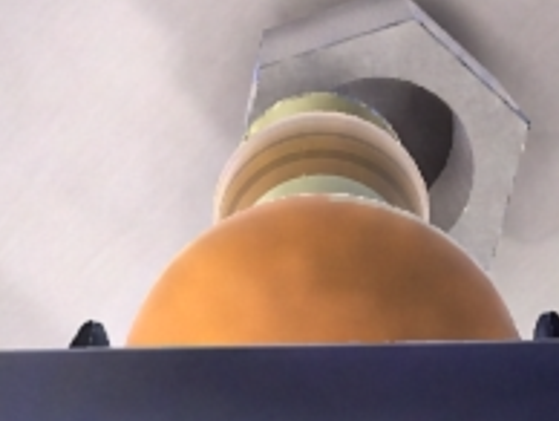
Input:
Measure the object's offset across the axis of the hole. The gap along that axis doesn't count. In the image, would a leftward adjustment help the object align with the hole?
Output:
No
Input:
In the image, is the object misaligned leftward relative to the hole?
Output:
Yes
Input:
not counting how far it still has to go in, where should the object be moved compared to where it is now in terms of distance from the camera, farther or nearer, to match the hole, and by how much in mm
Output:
farther, 3 mm
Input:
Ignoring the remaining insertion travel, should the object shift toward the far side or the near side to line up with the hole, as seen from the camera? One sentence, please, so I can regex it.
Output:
It should shift toward the far side.
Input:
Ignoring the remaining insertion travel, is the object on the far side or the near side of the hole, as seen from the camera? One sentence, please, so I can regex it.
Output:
It is on the near side.
